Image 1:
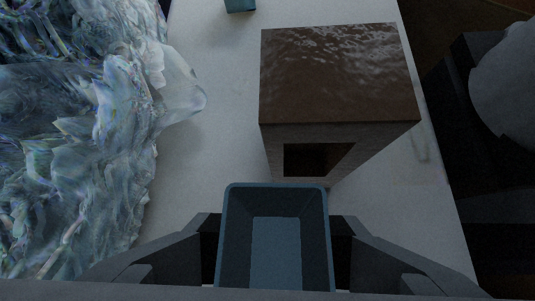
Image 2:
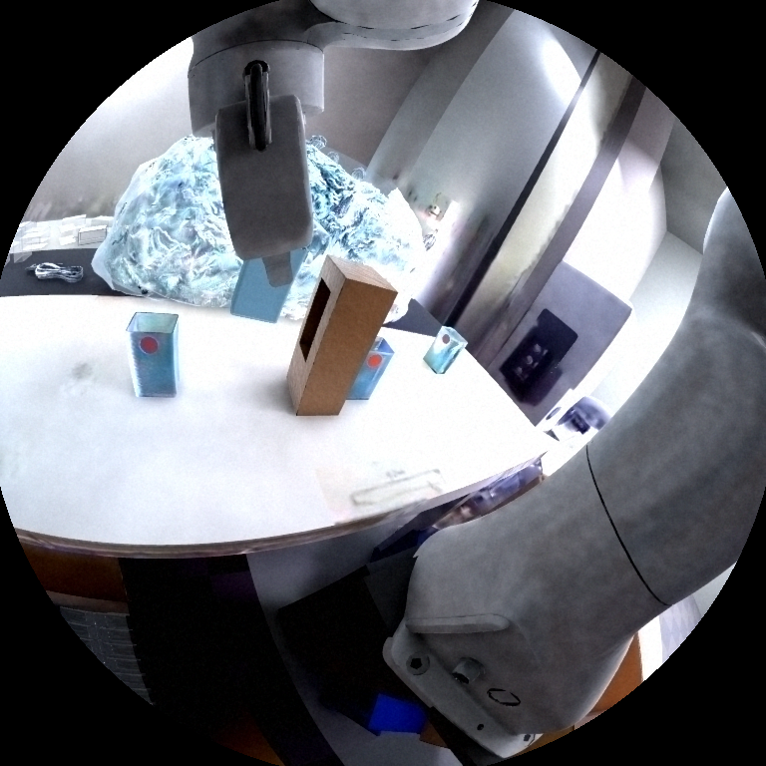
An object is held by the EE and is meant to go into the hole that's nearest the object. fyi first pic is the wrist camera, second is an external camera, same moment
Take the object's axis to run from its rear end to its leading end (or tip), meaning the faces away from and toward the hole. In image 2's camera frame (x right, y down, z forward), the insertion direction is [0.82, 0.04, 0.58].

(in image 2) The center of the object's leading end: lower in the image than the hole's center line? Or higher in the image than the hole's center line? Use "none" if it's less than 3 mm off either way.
Higher
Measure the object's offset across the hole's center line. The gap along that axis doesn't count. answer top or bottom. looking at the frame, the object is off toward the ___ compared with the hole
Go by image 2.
top
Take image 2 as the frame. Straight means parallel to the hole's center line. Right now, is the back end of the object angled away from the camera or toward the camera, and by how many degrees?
Toward the camera, 2 degrees
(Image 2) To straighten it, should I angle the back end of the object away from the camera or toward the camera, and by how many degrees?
Away from the camera, 2 degrees
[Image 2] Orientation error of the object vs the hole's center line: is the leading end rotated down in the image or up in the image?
Down
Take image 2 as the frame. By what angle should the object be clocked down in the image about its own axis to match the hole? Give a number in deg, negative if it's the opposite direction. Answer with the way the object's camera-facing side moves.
-1
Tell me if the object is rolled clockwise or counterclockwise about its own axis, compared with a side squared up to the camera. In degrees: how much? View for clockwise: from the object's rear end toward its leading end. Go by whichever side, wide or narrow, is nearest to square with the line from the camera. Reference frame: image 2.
Clockwise, 21°
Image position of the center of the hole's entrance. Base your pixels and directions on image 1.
(310, 164)
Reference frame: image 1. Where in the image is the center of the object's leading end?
(275, 204)
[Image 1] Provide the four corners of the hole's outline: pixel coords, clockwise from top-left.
(283, 143), (357, 142), (325, 176), (283, 176)
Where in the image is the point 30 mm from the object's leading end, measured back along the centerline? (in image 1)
(275, 282)
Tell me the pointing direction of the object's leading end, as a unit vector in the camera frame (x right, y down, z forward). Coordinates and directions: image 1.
[0.03, -0.90, 0.43]
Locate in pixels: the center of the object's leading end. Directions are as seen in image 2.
(289, 282)
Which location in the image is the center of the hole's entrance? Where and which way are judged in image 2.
(312, 320)
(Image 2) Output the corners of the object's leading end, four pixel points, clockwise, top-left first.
(303, 241), (308, 251), (276, 324), (274, 307)
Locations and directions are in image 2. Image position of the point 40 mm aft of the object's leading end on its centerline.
(243, 270)
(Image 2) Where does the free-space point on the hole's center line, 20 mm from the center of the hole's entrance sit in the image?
(290, 317)
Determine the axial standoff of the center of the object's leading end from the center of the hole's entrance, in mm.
25 mm
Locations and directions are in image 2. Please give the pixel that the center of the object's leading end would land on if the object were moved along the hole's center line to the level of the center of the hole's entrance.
(316, 287)
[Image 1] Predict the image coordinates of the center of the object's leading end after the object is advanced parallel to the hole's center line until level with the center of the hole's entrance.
(275, 152)
